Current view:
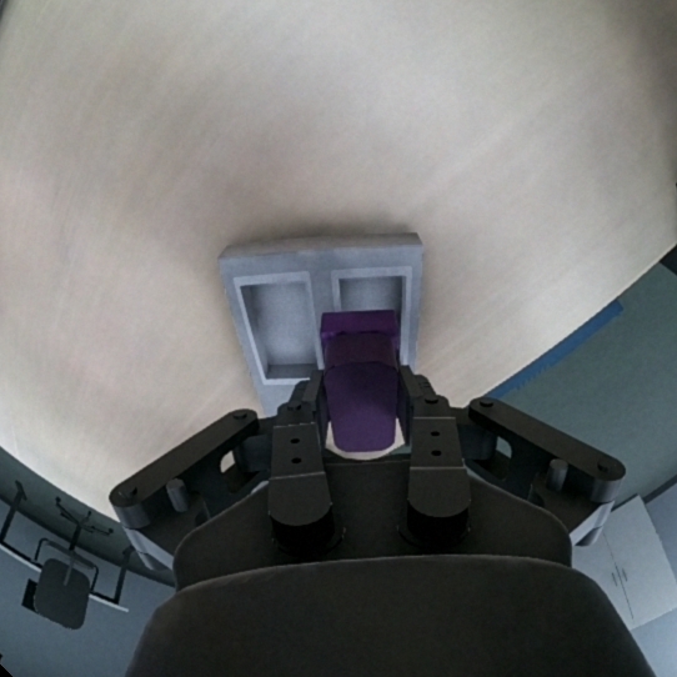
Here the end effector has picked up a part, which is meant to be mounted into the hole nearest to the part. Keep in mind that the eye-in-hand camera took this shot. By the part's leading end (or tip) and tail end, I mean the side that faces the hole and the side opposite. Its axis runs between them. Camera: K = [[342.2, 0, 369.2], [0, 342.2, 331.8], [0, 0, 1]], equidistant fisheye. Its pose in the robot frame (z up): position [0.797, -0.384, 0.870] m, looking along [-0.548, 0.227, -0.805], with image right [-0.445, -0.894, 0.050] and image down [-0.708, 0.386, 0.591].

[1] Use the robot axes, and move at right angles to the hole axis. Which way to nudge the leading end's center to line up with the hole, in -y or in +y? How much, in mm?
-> -y, 8 mm
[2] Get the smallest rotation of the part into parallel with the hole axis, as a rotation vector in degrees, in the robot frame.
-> [0, 1, 0]
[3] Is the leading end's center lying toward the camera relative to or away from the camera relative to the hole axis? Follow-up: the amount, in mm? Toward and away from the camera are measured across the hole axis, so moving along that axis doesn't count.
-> away, 3 mm
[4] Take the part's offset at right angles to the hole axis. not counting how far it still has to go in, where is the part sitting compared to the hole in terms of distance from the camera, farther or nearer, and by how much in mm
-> farther, 3 mm
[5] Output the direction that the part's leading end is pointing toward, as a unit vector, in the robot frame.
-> [0.02, -0.01, -1.00]
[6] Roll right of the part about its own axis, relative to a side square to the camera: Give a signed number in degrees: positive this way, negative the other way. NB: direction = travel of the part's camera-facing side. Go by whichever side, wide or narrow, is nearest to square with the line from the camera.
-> 0
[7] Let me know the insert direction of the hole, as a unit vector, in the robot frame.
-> [0.00, 0.00, -1.00]
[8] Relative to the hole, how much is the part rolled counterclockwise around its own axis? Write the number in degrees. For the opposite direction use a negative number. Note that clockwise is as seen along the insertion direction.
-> -1
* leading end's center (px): (360, 363)
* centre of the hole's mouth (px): (373, 331)
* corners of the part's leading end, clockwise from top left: (321, 311), (394, 308), (390, 403), (333, 406)
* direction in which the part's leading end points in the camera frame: [-0.06, -0.61, 0.79]
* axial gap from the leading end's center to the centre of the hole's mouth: 23 mm
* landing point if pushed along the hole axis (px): (359, 335)
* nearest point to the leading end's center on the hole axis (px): (375, 358)
